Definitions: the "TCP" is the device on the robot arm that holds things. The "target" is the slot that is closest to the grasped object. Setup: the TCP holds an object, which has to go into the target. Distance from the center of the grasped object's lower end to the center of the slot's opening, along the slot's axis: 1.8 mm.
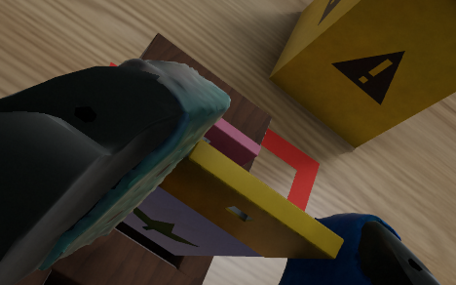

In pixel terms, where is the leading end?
(138, 224)
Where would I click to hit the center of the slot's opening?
(137, 229)
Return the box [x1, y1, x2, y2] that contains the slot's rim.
[85, 190, 186, 267]
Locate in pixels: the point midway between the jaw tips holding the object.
(264, 147)
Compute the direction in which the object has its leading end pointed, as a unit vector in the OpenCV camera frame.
[-0.31, 0.10, 0.94]
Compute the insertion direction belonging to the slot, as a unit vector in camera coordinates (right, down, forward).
[-0.46, 0.34, 0.82]
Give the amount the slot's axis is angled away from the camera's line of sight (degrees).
28°
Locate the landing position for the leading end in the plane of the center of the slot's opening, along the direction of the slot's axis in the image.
(135, 226)
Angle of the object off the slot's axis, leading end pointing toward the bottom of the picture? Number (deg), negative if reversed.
-15
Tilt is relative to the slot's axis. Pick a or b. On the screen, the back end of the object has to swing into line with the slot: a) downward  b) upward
b
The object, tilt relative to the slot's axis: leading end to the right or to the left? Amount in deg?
Right, 8°
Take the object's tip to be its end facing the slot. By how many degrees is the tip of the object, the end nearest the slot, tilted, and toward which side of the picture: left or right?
8° to the right
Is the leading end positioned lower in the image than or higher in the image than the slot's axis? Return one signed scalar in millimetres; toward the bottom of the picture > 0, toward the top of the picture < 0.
-0.7
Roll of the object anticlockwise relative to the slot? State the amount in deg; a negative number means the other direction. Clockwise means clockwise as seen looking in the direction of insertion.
0
